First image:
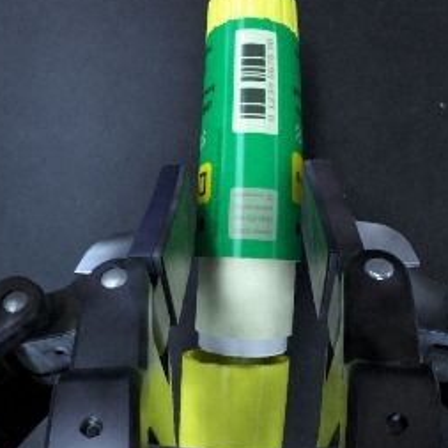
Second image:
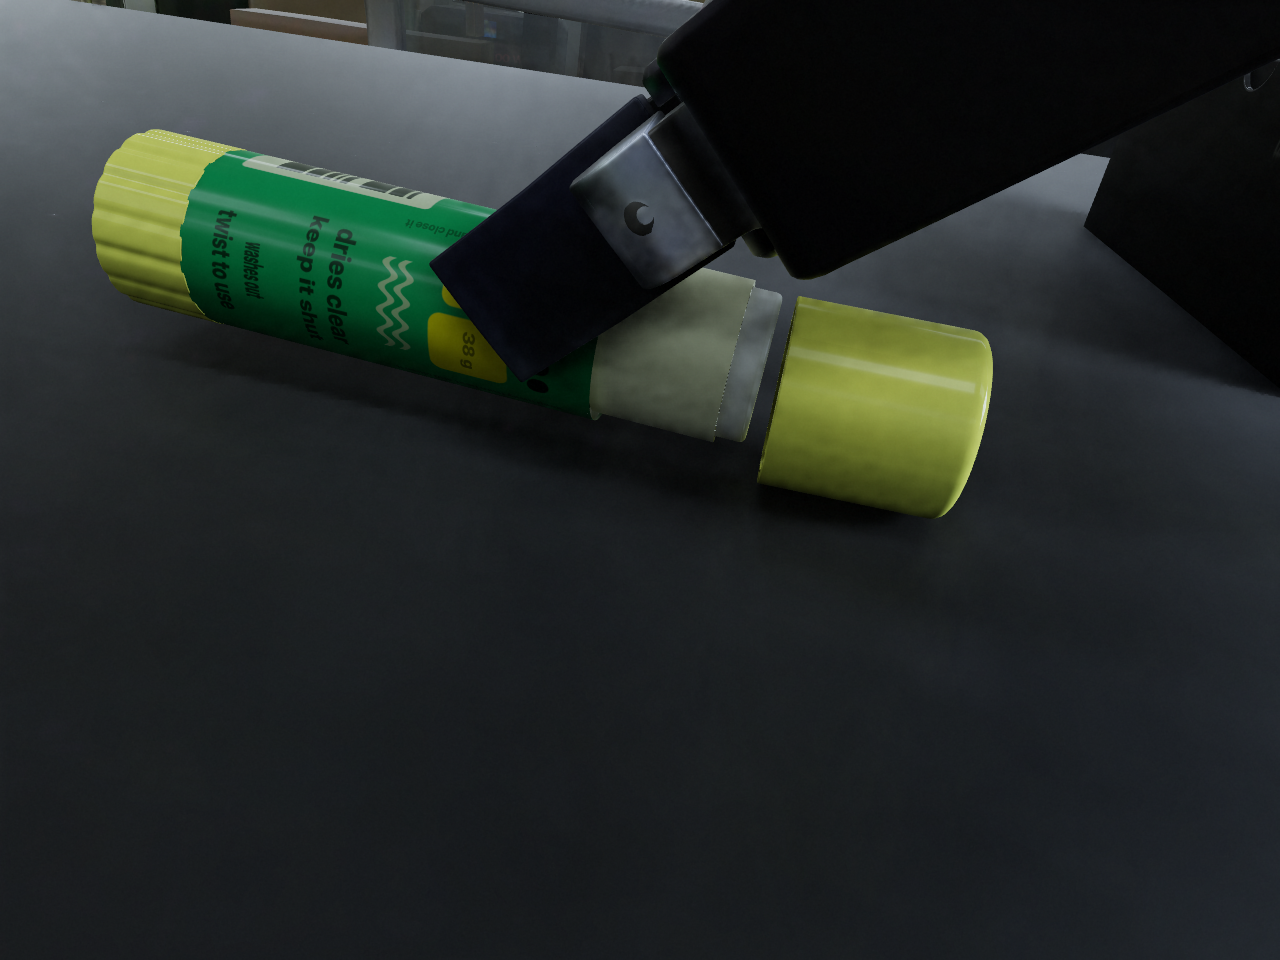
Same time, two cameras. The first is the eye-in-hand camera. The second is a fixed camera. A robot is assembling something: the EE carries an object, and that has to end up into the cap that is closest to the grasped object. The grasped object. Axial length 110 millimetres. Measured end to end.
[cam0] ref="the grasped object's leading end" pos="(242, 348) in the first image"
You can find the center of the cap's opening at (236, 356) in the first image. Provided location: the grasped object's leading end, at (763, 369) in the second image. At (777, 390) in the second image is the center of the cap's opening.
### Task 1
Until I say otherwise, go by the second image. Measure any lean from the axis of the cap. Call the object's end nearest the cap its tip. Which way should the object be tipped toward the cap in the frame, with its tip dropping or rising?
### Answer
rising

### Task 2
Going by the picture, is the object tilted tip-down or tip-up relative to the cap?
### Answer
tip-down

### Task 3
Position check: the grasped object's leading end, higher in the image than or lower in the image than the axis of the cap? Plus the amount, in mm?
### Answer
3 mm higher

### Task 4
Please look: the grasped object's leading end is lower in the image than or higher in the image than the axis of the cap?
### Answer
Higher

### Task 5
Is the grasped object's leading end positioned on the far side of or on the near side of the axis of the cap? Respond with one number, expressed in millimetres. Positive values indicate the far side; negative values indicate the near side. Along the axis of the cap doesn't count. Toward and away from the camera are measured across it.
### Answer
1
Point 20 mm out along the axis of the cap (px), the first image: (239, 287)
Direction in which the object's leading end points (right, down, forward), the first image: [-0.05, 0.99, -0.14]
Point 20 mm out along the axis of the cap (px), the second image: (657, 366)
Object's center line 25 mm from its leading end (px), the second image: (616, 333)
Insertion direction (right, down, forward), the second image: [0.97, 0.21, -0.11]
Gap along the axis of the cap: 3 mm
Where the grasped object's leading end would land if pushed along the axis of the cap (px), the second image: (780, 373)
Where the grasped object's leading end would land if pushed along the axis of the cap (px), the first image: (241, 358)

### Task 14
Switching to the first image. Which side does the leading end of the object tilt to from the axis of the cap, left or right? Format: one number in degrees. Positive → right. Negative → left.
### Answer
-1
